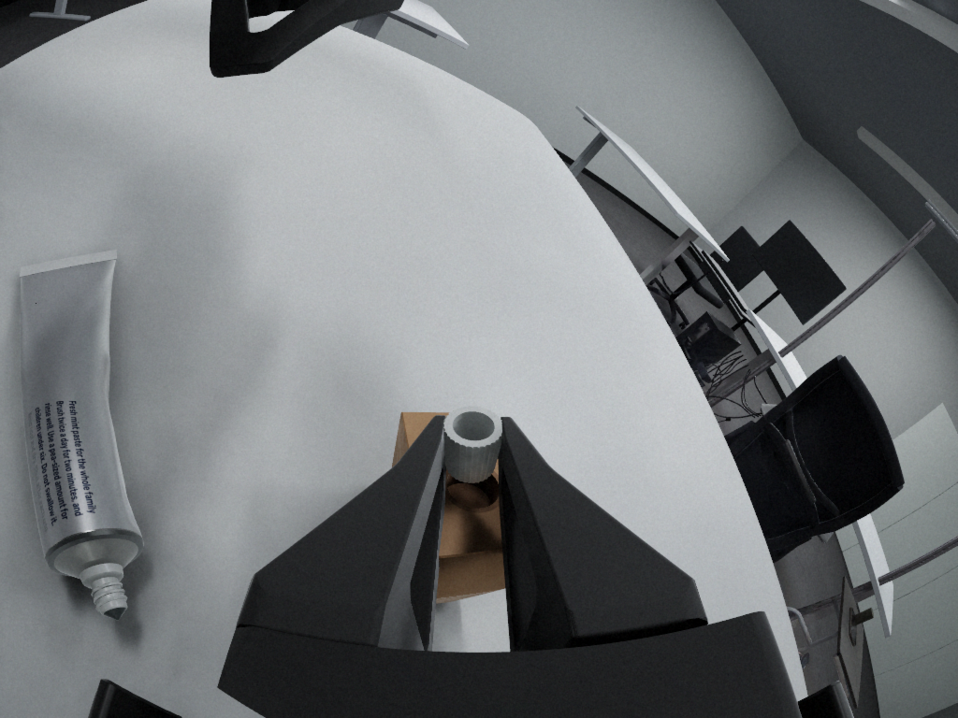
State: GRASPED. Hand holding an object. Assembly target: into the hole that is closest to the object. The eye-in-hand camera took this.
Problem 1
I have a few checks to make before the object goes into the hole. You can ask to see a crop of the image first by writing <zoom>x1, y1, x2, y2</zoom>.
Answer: <zoom>370, 410, 520, 560</zoom>
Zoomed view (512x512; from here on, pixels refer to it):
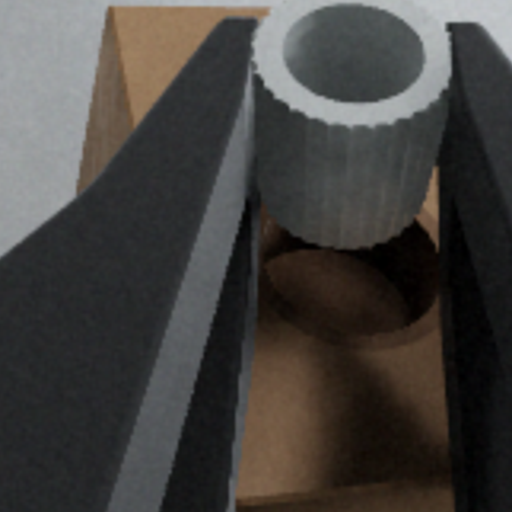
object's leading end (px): (341, 188)
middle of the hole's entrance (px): (353, 258)
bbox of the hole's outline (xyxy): [261, 186, 442, 335]
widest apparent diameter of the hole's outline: 185 px
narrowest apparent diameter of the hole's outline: 140 px
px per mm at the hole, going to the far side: 8.6
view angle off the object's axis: 40.7°
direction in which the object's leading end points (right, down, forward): [-0.07, 0.82, 0.57]
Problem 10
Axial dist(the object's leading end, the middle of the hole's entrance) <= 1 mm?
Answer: no
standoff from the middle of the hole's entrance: 9 mm
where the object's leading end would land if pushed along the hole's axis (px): (319, 249)
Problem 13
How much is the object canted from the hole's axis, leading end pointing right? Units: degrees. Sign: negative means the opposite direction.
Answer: +9.7
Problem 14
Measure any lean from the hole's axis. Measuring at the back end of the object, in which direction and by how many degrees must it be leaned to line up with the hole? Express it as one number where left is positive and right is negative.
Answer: -9.7°
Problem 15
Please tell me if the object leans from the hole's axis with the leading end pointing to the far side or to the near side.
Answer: far side
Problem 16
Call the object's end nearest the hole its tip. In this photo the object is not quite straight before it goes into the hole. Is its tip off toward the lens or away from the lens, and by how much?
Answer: Away from the lens, 2.9°
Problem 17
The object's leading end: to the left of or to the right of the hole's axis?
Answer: left
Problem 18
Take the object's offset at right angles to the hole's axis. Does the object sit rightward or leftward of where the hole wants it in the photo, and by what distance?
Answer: Leftward, 3 mm
